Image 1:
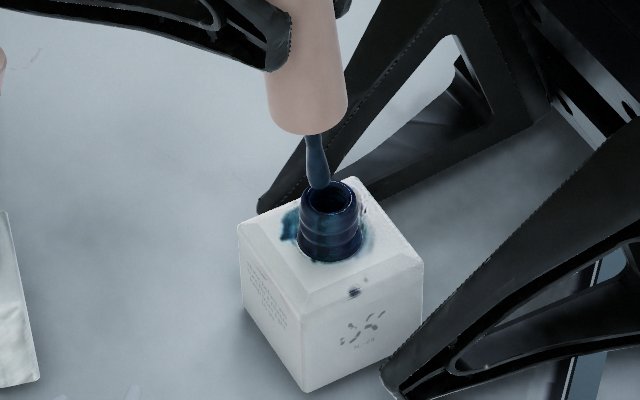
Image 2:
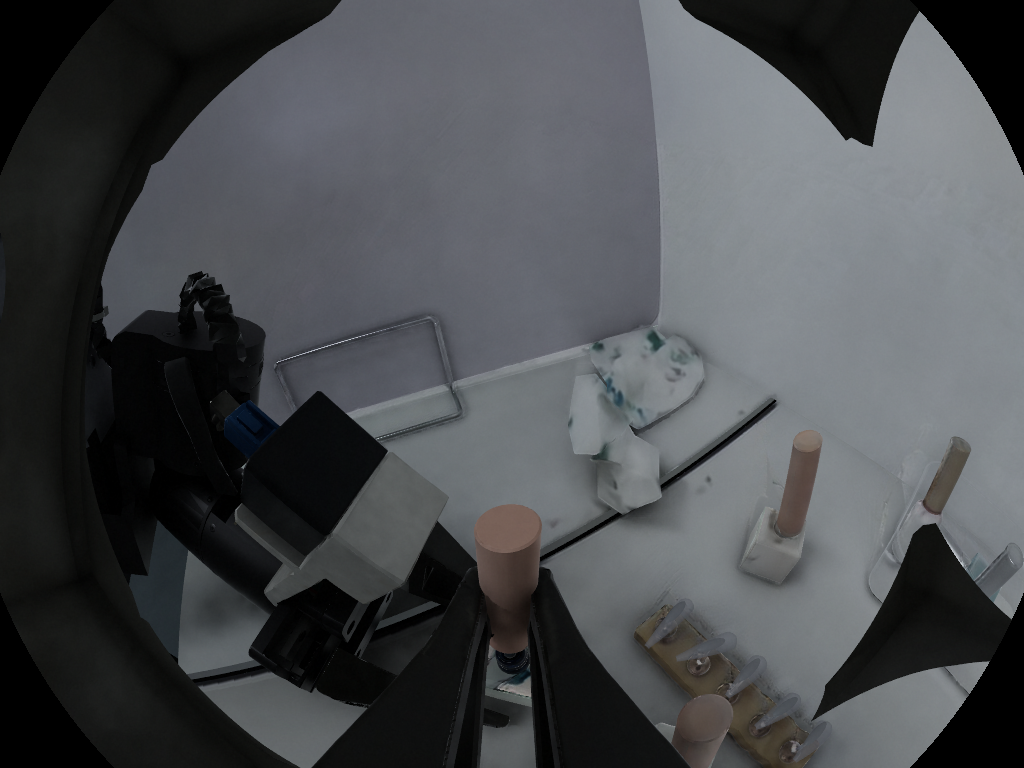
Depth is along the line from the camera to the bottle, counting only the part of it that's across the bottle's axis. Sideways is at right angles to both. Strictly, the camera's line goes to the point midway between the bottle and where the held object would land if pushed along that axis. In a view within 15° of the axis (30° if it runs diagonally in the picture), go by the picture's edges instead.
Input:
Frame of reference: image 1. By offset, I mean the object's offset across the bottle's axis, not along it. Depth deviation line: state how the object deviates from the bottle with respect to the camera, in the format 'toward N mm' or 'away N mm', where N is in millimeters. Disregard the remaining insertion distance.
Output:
away 1.2 mm
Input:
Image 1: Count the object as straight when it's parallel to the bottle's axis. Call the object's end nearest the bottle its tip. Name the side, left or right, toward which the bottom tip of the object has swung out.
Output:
right
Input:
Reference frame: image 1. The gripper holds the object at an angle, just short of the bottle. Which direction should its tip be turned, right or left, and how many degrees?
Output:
Left, 4 degrees
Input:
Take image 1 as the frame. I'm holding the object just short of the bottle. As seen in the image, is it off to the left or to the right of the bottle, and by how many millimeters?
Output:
To the left, 1.7 mm
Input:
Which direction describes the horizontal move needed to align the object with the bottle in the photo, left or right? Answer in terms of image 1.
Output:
Right
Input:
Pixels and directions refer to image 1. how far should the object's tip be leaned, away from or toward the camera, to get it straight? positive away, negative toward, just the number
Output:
-5°
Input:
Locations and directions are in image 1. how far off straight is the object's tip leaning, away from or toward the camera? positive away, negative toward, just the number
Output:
+5°
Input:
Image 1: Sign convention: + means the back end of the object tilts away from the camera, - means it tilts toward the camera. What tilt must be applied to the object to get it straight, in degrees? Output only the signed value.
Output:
+5
